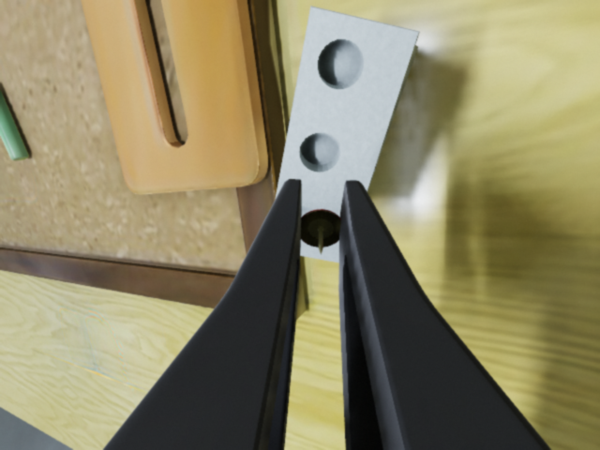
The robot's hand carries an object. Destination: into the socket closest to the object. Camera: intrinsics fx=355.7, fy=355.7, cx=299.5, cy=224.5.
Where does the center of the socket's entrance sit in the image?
(319, 153)
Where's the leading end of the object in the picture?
(320, 223)
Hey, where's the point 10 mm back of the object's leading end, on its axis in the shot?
(320, 251)
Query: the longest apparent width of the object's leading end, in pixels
43
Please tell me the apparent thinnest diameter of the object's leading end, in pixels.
34
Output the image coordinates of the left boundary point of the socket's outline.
(299, 154)
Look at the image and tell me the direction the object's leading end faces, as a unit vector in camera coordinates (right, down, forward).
[0.04, -0.61, 0.79]
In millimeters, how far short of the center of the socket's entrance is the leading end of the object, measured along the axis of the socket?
33.5 mm
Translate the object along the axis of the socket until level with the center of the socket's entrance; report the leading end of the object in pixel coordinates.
(318, 170)
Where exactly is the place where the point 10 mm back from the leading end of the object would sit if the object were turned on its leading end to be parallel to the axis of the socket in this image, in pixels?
(321, 246)
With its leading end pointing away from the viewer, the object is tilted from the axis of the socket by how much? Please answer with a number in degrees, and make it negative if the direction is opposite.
-8
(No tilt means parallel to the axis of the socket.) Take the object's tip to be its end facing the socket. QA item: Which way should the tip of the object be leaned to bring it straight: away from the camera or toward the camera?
The tip should be leaned 8° away from the camera.
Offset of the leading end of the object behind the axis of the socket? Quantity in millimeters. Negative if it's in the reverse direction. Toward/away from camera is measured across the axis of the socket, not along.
+5.8
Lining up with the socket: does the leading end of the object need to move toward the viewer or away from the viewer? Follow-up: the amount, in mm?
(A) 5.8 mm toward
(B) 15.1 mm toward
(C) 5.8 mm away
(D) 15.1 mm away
A
